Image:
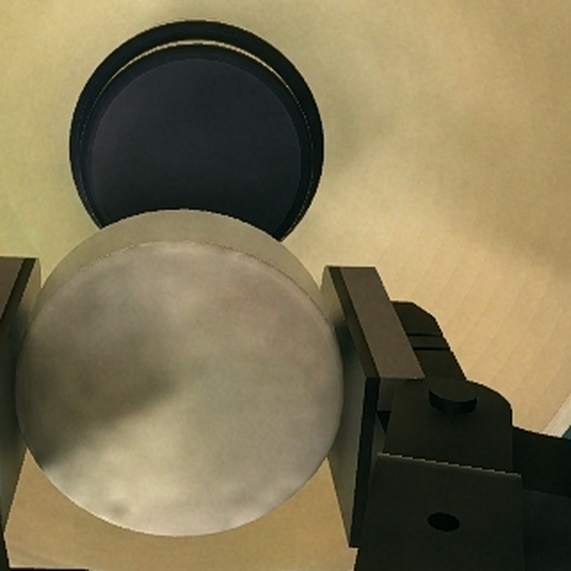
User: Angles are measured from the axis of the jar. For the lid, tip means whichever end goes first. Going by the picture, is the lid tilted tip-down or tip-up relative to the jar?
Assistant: tip-up

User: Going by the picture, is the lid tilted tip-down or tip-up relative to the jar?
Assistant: tip-up

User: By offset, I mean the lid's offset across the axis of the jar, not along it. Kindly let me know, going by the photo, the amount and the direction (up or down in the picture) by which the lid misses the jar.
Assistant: Down, 20.9 mm

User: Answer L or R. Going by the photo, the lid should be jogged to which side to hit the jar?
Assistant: R

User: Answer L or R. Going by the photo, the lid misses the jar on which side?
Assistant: L
